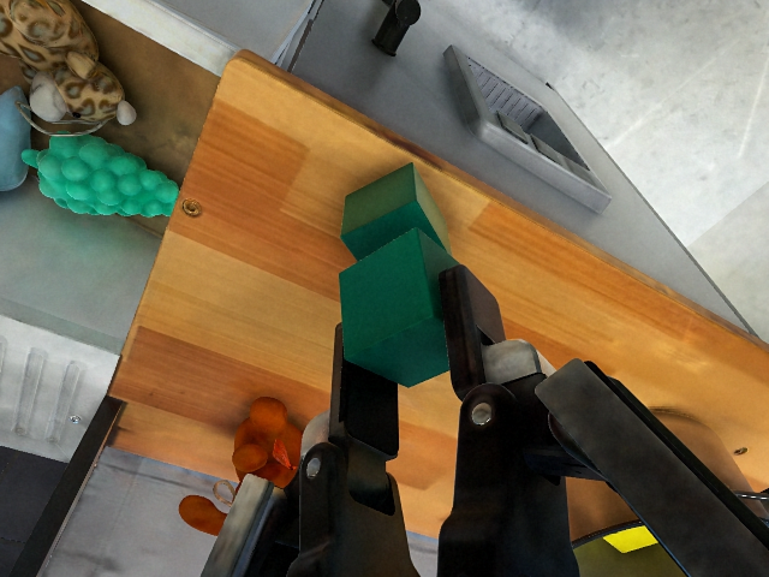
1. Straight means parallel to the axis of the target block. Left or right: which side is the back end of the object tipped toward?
Right
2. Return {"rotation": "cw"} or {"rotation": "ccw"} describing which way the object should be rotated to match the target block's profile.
{"rotation": "cw"}
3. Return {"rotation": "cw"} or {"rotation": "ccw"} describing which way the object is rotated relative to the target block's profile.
{"rotation": "ccw"}
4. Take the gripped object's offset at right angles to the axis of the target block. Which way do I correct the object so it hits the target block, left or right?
left
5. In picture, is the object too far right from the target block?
Yes
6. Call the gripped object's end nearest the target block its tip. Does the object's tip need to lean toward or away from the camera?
It needs to lean away from the camera.
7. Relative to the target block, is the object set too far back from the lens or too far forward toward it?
Too far forward toward the lens, 6.5 mm.
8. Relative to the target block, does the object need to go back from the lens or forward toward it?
Back from the lens, 6.5 mm.
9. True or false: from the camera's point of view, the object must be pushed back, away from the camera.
True
